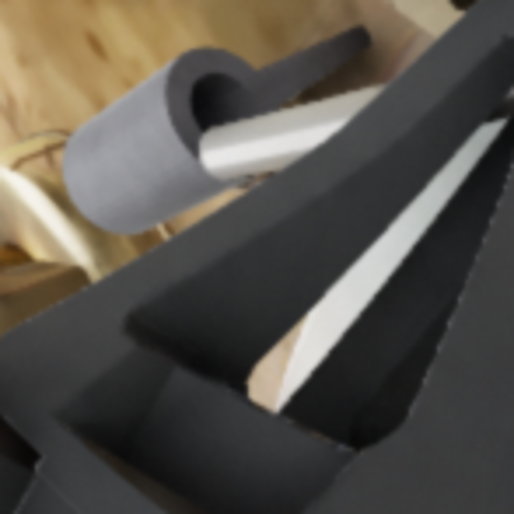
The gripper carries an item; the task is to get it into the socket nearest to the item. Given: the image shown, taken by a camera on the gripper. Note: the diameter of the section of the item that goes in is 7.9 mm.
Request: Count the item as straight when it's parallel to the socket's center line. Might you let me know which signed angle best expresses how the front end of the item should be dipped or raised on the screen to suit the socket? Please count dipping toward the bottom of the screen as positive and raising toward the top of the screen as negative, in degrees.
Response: +11.5°
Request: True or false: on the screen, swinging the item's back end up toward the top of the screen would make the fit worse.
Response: False
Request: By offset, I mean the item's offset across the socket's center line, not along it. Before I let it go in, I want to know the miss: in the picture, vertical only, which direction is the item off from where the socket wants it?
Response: Down
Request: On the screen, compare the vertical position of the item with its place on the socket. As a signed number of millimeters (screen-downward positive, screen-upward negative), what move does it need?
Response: -4.9 mm
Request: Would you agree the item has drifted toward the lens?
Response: Yes
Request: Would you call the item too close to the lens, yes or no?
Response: Yes
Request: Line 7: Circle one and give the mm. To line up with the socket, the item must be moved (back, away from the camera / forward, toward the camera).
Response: Back, away from the camera, 7.6 mm
